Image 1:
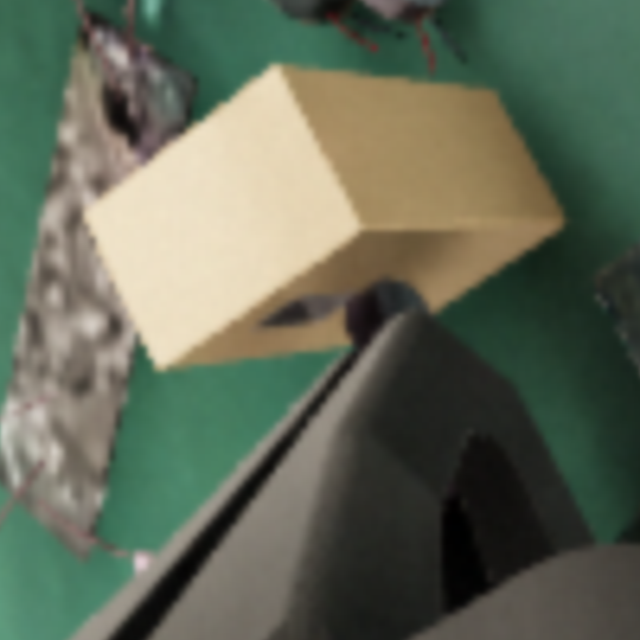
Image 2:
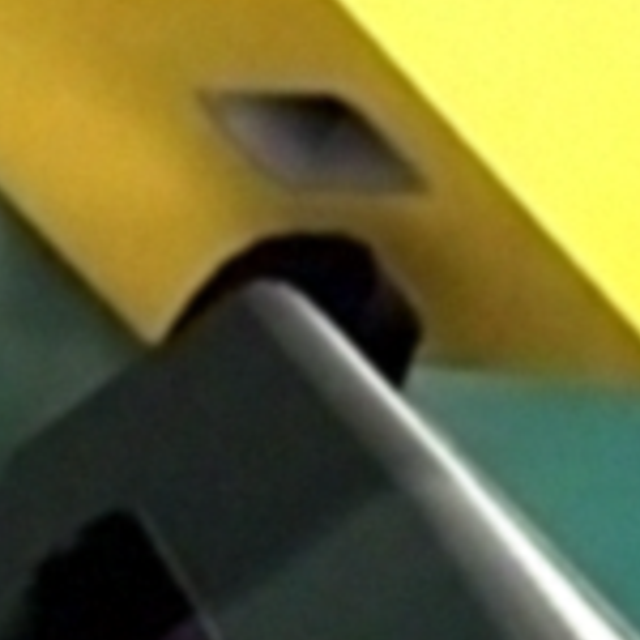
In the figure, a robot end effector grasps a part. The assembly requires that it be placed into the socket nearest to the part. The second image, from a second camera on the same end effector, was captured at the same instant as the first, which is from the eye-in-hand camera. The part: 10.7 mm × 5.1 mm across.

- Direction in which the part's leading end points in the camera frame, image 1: [-0.44, -0.79, 0.43]
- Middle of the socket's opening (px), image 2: [311, 141]

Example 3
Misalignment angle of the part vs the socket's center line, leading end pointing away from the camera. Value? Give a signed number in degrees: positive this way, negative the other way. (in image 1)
4

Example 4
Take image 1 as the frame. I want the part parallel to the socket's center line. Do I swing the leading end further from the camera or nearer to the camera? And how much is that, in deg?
Nearer, 4 degrees
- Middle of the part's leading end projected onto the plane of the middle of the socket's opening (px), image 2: [368, 236]
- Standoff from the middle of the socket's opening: 1.1 mm
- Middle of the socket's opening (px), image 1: [307, 310]
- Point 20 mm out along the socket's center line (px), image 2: [22, 518]

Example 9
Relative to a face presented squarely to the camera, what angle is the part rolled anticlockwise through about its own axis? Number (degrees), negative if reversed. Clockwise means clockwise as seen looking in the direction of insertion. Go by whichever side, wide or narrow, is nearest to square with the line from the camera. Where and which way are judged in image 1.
21
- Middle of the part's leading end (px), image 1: [372, 287]

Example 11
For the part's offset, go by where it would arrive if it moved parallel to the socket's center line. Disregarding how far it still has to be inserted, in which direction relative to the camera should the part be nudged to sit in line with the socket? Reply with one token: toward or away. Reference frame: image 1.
away

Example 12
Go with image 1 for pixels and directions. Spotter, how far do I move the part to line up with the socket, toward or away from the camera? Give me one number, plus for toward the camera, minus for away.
-0.8 mm
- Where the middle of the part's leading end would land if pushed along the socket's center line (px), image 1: [367, 277]

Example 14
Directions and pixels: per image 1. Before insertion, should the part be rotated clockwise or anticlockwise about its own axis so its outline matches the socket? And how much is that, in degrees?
Anticlockwise, 7 degrees

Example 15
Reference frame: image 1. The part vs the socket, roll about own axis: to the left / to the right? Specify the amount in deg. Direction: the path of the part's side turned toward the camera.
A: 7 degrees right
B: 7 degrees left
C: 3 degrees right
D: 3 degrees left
A
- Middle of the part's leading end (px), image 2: [353, 256]
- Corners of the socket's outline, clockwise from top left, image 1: [251, 328], [297, 297], [361, 292], [317, 322]
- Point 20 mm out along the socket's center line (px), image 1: [405, 499]

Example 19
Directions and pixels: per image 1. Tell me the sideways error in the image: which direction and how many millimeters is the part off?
Right, 6.3 mm

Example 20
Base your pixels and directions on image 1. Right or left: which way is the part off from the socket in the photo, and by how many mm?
Right, 6.3 mm

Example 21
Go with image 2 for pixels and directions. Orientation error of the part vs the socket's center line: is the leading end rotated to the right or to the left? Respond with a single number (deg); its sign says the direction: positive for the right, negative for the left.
-3

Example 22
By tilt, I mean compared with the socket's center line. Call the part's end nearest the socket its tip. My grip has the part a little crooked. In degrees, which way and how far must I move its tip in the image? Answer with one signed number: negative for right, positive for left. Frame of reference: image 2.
-3°
